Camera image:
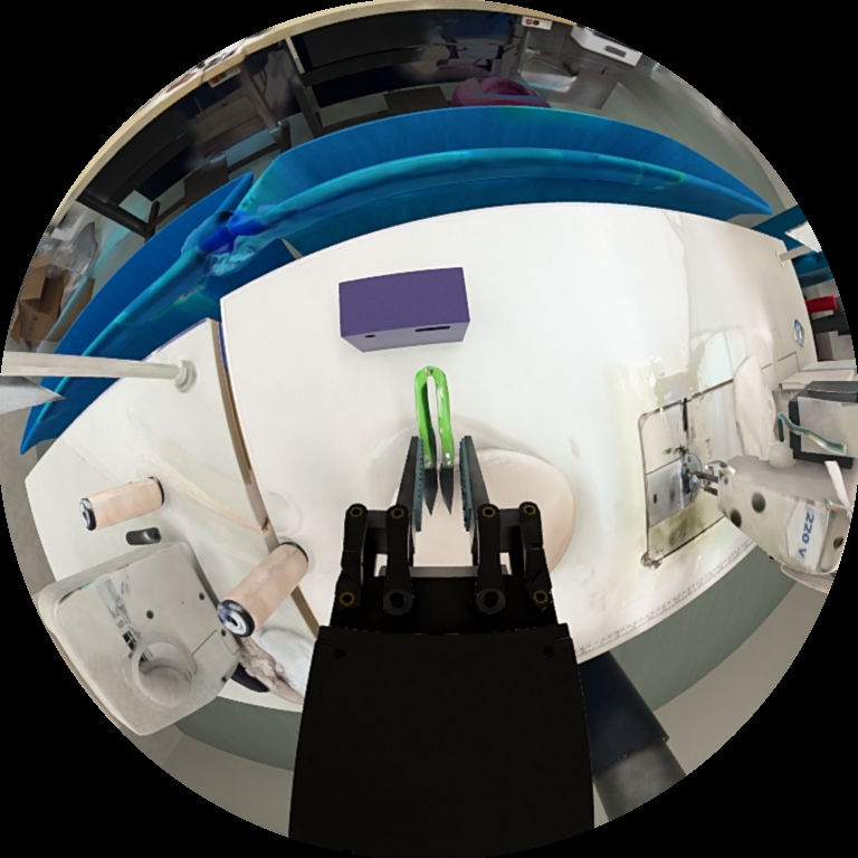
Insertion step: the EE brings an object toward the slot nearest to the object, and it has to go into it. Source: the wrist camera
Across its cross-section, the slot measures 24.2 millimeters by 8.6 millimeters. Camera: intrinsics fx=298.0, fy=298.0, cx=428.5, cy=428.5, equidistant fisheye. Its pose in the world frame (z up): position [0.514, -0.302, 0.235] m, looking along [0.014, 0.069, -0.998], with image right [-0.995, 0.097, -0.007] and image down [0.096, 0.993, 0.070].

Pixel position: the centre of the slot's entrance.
[432, 328]

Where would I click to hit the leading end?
[428, 366]

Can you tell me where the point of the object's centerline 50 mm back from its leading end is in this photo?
[436, 439]

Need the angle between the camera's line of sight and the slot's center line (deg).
75°

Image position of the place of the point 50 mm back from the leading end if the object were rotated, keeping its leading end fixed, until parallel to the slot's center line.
[435, 439]

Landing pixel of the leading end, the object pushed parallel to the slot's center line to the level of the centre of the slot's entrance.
[425, 330]

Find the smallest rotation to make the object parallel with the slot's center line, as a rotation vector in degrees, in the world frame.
[0, 0, 0]

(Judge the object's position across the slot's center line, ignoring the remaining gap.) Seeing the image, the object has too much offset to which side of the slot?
The left

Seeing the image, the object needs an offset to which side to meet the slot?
The right

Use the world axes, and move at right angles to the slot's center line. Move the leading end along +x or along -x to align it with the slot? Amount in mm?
-x, 5.0 mm

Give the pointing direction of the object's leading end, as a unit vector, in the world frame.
[0.01, -1.00, 0.00]

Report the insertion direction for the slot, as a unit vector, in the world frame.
[0.00, -1.00, 0.00]

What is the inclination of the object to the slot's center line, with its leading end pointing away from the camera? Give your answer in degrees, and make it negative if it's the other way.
0

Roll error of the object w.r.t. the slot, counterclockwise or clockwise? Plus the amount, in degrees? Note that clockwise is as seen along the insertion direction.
clockwise, 2°

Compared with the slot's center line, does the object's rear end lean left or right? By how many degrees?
0°

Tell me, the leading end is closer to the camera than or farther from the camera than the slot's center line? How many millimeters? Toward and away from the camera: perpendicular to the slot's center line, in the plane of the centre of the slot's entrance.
Can't tell exactly from this view: somewhere between 8.0 mm closer and 5.0 mm farther. A closer look or another angle would help.
